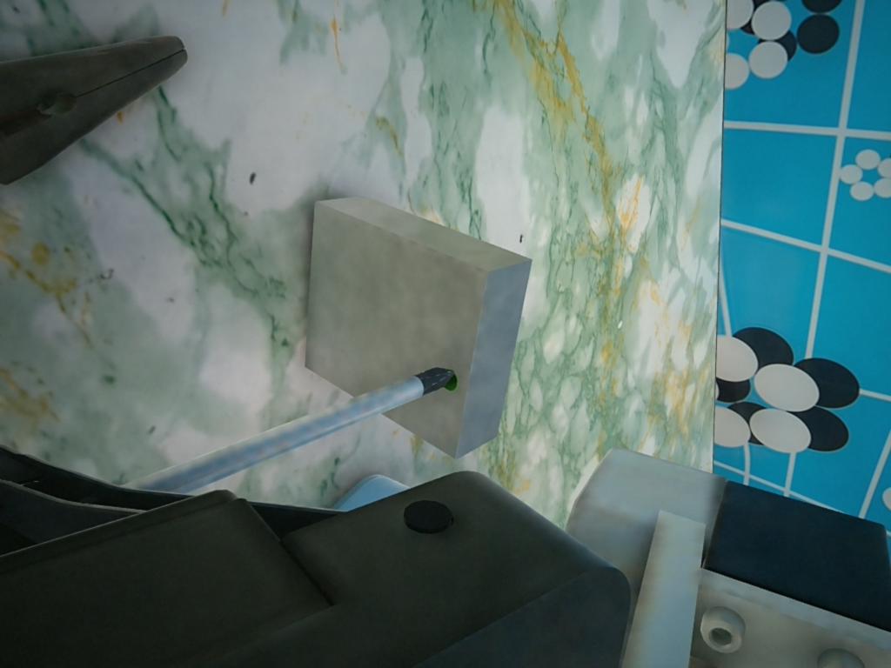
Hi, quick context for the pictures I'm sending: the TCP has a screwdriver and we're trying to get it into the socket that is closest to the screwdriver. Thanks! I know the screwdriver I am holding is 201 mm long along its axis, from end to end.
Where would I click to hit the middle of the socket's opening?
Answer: x=448, y=379
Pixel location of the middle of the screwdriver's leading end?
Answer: x=453, y=371
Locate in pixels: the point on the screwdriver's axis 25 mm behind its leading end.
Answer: x=387, y=397
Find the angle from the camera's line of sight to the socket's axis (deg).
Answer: 45
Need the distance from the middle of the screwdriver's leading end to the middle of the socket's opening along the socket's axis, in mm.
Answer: 6.1
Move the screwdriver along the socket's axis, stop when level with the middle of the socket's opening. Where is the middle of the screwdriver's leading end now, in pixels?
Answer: x=466, y=366
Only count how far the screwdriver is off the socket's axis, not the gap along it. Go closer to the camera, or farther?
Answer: Farther.
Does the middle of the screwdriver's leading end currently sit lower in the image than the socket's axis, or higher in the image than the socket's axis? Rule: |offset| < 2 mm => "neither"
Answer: neither
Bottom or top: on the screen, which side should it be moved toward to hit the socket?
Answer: bottom
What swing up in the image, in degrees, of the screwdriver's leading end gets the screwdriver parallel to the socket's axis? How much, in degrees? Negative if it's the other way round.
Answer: 1
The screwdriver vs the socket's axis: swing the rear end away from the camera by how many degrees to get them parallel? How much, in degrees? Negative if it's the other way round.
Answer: -1
